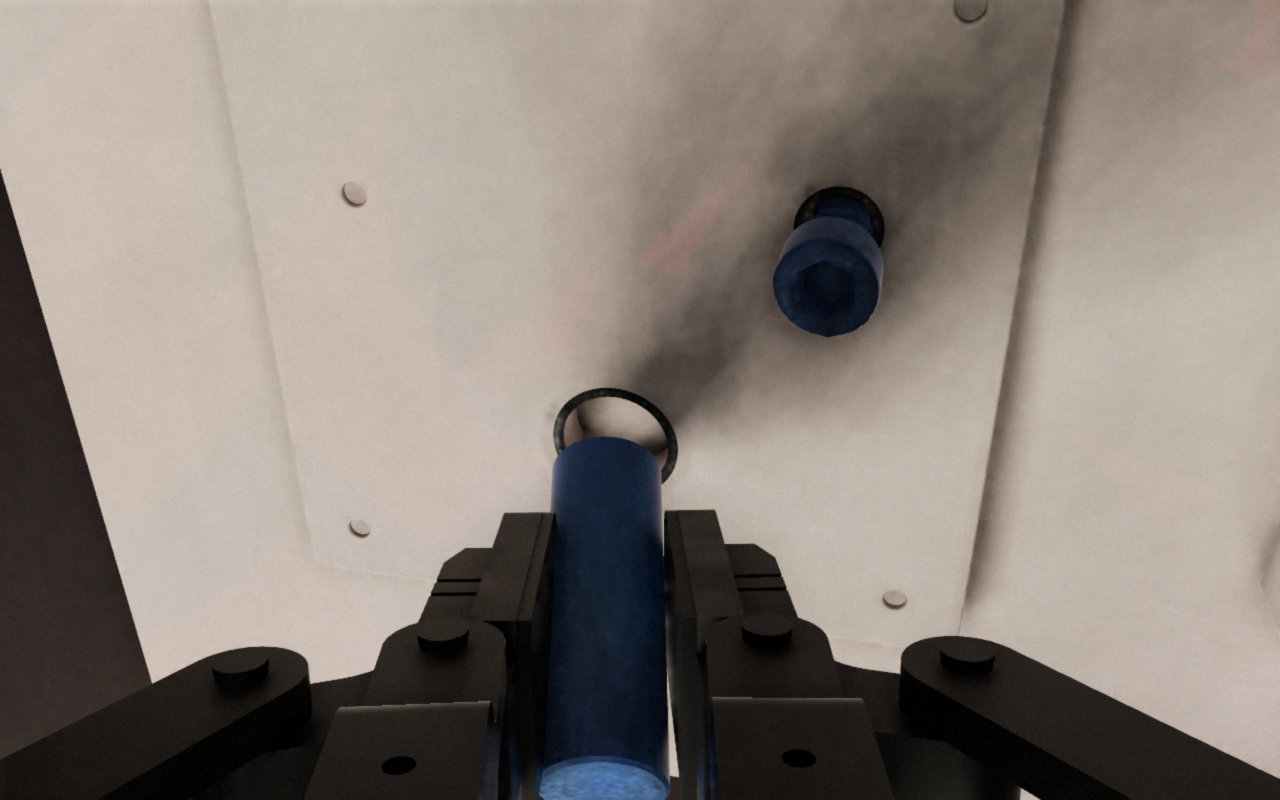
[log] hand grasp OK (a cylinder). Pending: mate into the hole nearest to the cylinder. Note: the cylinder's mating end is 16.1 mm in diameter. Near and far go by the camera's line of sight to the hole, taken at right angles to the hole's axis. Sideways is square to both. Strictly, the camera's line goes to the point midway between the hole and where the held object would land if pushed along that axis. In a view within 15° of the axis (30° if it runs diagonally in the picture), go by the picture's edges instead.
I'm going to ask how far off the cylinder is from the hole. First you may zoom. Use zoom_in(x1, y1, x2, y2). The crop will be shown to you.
zoom_in(290, 190, 900, 800)
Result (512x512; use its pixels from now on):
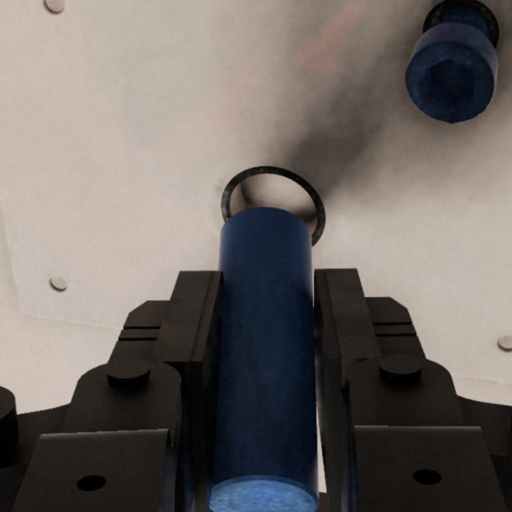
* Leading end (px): (266, 235)
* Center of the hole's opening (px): (272, 212)
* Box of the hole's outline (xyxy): [228, 173, 317, 250]
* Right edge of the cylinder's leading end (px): (309, 243)
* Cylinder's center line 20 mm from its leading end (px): (264, 330)
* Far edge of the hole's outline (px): (258, 246)
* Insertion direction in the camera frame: [0.22, -0.49, 0.84]
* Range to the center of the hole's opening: 18.1 cm
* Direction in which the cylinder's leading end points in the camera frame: [-0.01, -0.72, 0.69]
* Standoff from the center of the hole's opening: 10 mm
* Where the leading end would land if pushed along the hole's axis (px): (278, 206)
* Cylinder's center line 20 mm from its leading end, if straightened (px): (235, 304)

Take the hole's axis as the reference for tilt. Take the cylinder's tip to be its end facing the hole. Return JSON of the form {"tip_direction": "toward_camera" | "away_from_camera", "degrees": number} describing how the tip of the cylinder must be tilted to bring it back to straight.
{"tip_direction": "away_from_camera", "degrees": 11}

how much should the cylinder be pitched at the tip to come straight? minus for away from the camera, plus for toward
-11°

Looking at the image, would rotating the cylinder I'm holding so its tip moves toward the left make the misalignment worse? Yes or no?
Yes

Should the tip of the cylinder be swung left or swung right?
It should be swung right.

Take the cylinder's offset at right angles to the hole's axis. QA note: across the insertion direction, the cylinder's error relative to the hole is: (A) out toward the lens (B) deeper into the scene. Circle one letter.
A
